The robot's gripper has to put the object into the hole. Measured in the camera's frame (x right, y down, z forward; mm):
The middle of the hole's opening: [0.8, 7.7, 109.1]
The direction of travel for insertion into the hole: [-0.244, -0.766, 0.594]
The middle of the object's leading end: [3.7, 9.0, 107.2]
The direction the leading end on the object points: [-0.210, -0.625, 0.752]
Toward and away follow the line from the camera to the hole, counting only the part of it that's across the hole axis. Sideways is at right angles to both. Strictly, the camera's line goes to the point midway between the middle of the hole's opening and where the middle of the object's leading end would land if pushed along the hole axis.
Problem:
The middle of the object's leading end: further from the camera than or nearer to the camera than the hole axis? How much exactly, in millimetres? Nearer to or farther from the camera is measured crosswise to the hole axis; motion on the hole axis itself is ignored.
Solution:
0.3 mm nearer
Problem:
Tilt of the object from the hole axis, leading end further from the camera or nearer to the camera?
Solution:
further
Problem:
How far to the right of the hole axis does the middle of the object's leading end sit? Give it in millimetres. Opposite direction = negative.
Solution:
2.4
